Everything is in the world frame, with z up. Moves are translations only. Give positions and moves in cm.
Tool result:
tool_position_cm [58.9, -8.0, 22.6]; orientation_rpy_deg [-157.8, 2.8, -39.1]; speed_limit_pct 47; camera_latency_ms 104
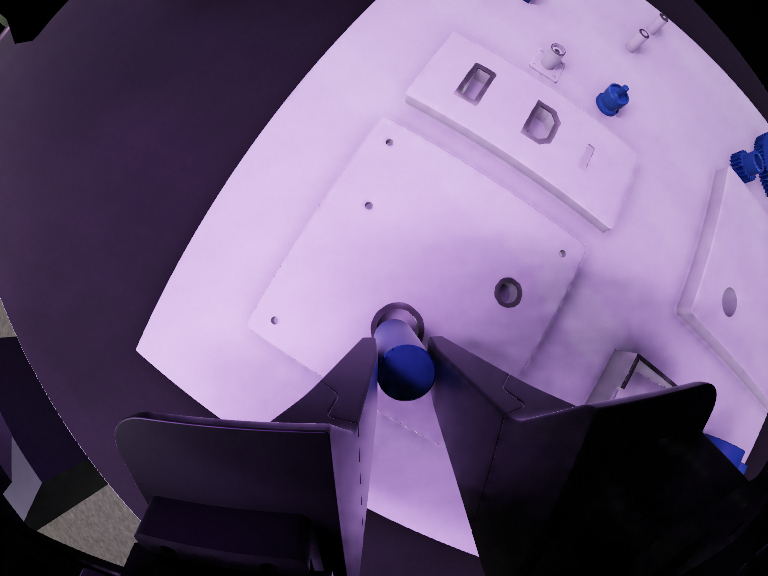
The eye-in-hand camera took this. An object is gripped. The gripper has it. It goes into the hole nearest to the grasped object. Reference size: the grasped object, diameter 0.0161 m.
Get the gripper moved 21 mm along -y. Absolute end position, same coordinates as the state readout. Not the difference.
[58.9, -10.1, 22.6]

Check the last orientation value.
[-157.8, 2.8, -39.1]
